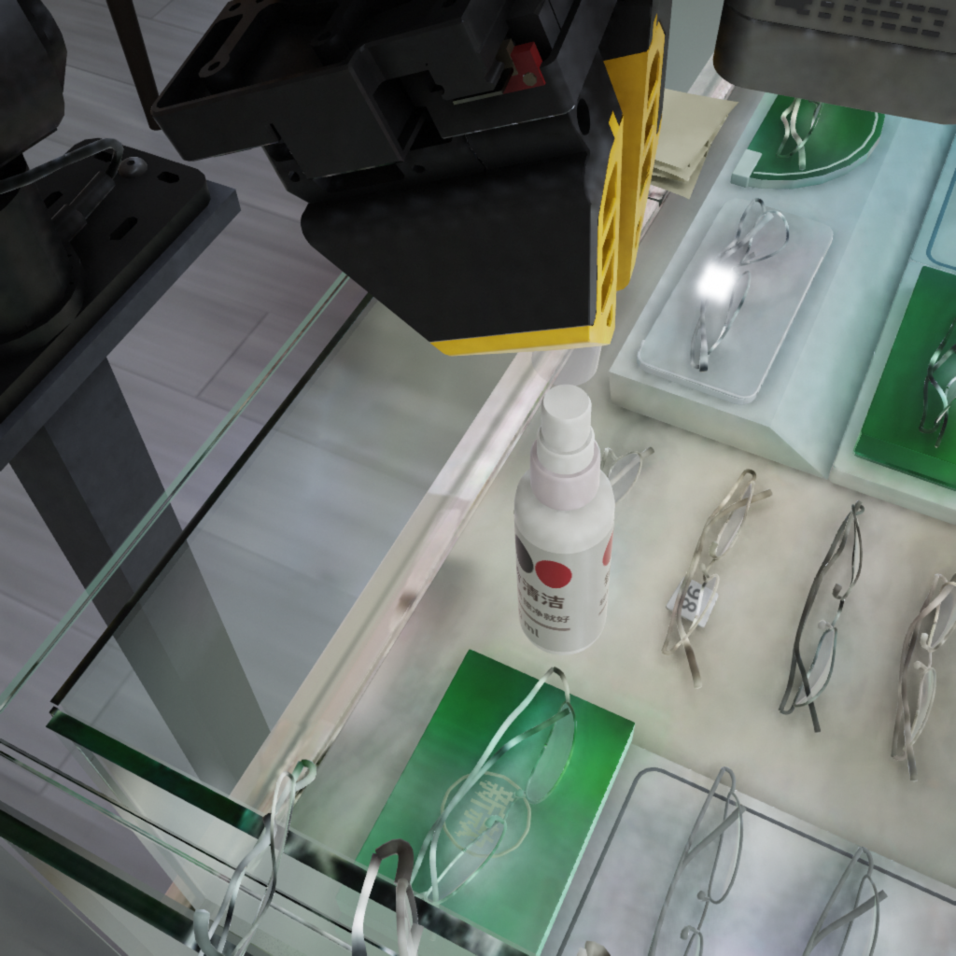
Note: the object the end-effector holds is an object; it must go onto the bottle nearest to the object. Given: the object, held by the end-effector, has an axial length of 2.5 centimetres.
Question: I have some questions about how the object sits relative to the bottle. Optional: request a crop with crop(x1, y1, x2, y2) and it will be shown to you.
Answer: crop(510, 310, 630, 430)
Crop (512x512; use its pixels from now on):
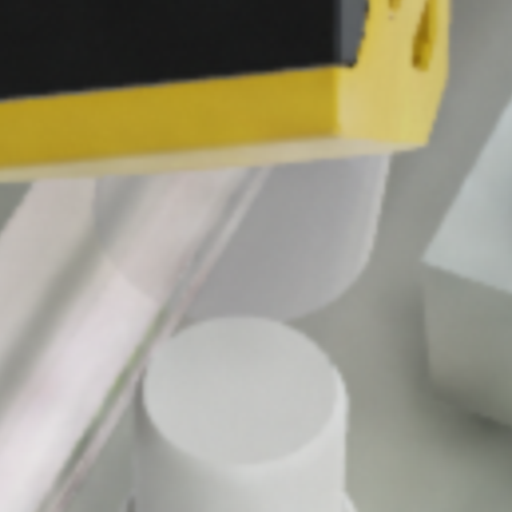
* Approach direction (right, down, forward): [0.04, 0.59, 0.80]
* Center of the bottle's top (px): [240, 388]

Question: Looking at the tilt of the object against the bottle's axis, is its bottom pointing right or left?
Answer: Left

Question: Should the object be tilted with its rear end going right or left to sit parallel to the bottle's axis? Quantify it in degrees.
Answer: Left, 6°
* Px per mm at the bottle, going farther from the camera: 12.9

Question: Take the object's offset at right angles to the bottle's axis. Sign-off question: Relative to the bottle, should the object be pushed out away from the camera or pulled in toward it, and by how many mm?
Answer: In toward the camera, 3.0 mm
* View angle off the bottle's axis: 40°
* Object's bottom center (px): [234, 214]
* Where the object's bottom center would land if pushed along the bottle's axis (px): [229, 349]

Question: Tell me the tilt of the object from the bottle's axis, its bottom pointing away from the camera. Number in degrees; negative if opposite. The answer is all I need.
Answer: 2
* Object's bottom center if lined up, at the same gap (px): [245, 254]
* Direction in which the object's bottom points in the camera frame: [-0.05, 0.56, 0.83]
